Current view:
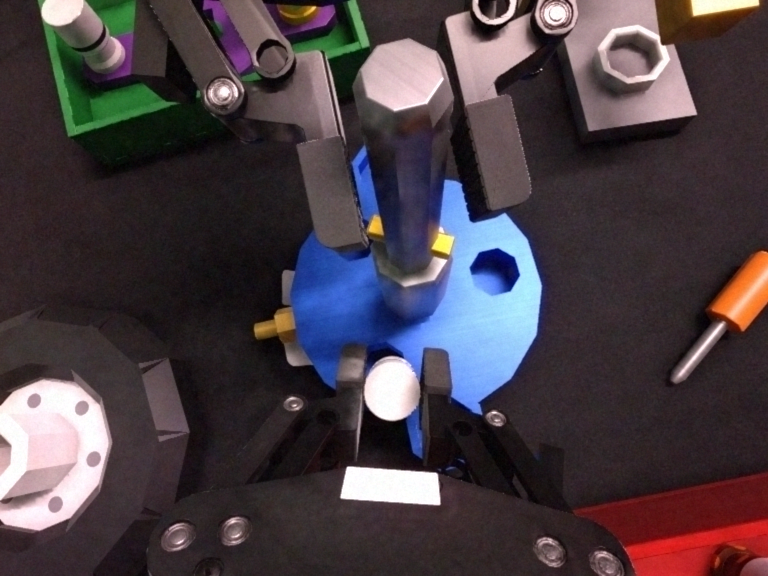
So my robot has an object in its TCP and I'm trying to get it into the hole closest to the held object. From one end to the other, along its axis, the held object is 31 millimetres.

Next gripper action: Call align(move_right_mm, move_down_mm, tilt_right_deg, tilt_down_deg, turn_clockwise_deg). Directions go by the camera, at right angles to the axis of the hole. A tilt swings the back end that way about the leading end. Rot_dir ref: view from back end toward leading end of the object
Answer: align(-4.3, -5.0, -3, -9, 0)

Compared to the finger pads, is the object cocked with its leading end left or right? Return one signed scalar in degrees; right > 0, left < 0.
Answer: +1

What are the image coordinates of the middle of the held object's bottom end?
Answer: [392, 380]

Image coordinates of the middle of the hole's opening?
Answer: [381, 367]

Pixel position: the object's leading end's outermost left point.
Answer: [368, 380]

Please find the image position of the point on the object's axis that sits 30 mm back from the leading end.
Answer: [392, 390]

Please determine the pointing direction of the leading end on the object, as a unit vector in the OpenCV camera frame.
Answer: [0.02, 0.08, 1.00]

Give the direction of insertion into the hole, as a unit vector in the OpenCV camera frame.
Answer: [0.07, 0.24, 0.97]

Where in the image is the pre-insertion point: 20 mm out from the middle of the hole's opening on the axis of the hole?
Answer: [376, 362]

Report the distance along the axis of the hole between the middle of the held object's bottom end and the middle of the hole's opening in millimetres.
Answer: Unclear when looking along the axis: about 0 to 18 mm. A side view would help.

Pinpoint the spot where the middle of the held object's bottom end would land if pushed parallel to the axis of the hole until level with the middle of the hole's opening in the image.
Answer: [392, 380]
